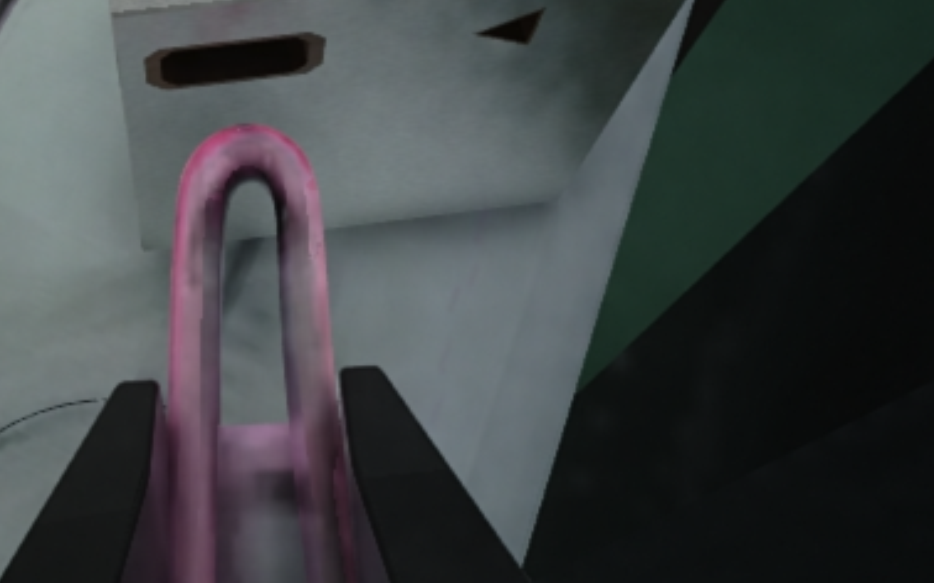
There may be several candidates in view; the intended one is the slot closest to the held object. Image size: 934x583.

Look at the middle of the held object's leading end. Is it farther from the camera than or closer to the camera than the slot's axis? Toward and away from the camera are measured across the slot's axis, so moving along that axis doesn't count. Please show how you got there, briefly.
Leading end at (246, 133), slot at (235, 62)
Gap along the axis ≈ 8.6 mm
Pushed straight in, it lands at (235, 68)
Its miss has a component of 6.1 px farther from the camera
Scale that way ≈ 3.93 px/mm
Offset = 6.1 / 3.93 = 1.6 mm
So: Farther

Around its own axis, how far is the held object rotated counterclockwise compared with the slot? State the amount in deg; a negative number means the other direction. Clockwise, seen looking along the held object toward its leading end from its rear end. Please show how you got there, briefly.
Across its leading end, its midline runs from (209, 136) to (283, 131)
Matched to the slot, that would run from (209, 134) to (283, 133)
So it's rolled about 5° counterclockwise
So: 5

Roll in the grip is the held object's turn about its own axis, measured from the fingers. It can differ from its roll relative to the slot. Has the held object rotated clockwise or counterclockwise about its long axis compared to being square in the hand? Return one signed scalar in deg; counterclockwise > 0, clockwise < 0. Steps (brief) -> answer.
Across its leading end, its midline runs from (209, 136) to (283, 131)
Square in the fingers, that would run from (209, 135) to (283, 131)
So it's rolled about 1° counterclockwise
So: 1

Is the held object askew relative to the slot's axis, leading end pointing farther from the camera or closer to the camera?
Farther

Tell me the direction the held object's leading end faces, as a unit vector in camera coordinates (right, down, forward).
[-0.02, -0.86, 0.51]

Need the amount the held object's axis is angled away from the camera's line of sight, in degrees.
62°

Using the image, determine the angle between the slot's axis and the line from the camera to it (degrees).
62°

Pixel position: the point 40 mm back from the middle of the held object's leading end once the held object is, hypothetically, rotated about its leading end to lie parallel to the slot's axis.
(303, 490)

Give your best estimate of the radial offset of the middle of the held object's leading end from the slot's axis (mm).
1.6 mm
